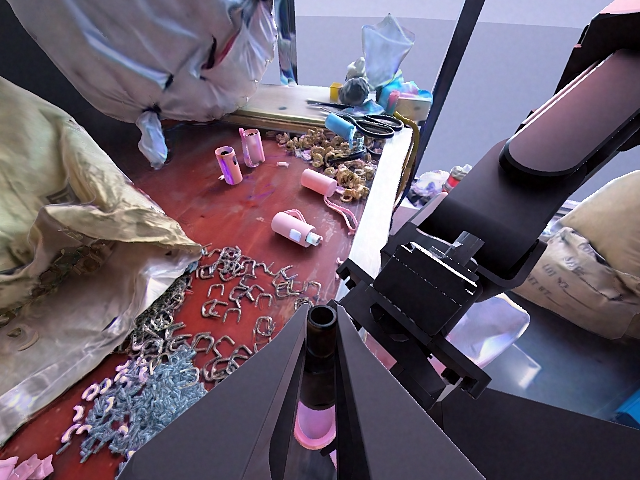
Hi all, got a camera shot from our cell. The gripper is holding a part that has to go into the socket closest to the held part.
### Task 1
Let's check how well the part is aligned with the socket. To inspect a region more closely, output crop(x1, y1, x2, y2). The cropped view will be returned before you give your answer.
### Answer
crop(150, 250, 380, 480)
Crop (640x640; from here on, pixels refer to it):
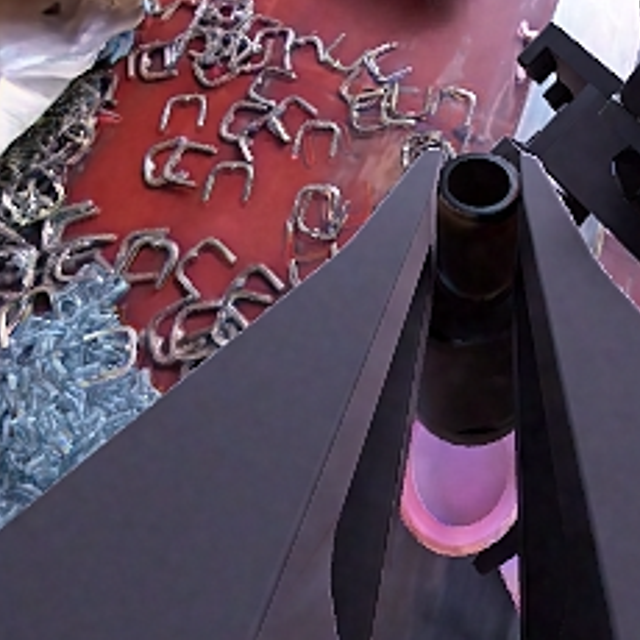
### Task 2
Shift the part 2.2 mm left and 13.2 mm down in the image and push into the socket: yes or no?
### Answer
No. Tilt the part's tail end 22° down in the image, pivoting on its lower end. Then make that move, and slide it straight in.
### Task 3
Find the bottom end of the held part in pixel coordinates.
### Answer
(470,370)
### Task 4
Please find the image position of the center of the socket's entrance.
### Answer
(459,457)
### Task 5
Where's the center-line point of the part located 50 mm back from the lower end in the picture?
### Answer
(478,193)
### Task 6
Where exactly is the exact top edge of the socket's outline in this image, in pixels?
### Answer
(460,381)
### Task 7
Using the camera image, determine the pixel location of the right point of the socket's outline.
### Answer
(523,457)
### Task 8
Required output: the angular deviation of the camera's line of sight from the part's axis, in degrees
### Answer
29°
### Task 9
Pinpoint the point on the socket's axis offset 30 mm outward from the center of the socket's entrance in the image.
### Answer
(457,453)
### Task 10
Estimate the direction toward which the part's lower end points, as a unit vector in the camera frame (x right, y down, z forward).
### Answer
[-0.03, 0.88, 0.47]
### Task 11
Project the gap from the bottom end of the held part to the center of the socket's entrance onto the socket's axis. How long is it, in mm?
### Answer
Unclear from nearly end-on: roughly 16 to 34 mm. A side view would settle it.
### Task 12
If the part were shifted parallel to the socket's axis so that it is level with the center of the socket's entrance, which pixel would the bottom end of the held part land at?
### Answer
(469,385)
